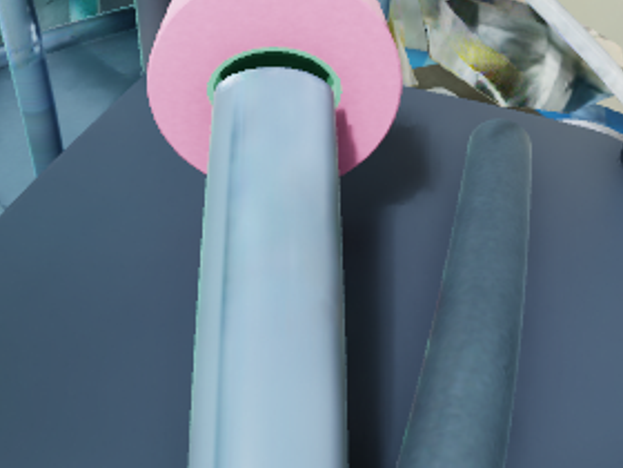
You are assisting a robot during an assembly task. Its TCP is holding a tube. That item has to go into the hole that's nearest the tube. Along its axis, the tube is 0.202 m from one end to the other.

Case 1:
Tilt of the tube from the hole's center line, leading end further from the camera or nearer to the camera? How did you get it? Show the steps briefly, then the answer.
Leading end at (274, 97)
50 mm back along its center line: (271, 258)
If it were straight, that would be at (273, 212)
The difference has a component of 53.5 px further from the camera
At about 3.35 px/mm, that's 53.5 / 3.35 = 16.0 mm
Its tail end leans asin(16.0 / 50) = 19° that way, so its leading end points nearer to the camera
Answer: nearer
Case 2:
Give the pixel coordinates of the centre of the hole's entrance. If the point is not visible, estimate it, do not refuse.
(274, 91)
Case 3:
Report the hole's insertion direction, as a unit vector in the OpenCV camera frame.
[0.01, -0.67, 0.74]
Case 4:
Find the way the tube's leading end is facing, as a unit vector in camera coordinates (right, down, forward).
[0.02, -0.87, 0.49]
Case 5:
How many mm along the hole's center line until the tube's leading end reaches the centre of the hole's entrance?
6.5 mm
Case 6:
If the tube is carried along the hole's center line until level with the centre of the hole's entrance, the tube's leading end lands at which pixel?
(274, 85)
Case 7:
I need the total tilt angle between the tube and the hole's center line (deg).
19
